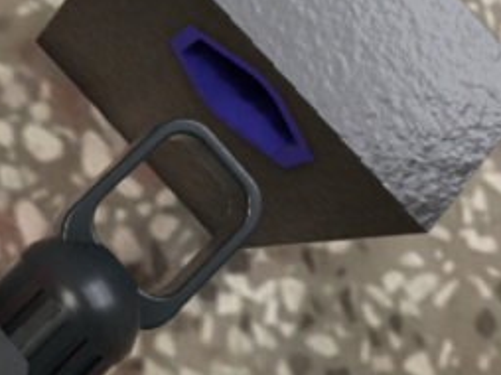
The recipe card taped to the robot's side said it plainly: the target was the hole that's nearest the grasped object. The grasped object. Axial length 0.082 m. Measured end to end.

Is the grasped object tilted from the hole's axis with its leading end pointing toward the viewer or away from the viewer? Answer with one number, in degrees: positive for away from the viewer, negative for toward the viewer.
-4

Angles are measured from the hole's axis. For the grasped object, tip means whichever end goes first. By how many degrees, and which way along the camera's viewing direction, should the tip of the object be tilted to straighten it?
4° away from the camera

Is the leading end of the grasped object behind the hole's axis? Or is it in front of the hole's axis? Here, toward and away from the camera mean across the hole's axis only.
In front

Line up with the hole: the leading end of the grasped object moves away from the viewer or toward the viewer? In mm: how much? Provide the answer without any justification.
Away, 10.6 mm

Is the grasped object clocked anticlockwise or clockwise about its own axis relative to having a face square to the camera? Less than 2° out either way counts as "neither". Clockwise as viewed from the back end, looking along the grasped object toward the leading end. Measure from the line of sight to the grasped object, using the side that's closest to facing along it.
Clockwise

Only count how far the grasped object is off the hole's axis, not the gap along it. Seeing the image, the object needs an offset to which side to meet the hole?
The left

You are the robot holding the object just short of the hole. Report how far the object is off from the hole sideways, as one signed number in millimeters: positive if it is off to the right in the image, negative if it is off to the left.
+6.1 mm
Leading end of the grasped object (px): [223, 155]
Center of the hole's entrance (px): [238, 98]
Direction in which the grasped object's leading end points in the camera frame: [0.72, -0.62, 0.30]
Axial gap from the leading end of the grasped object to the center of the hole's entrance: 17.0 mm
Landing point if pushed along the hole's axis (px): [275, 101]
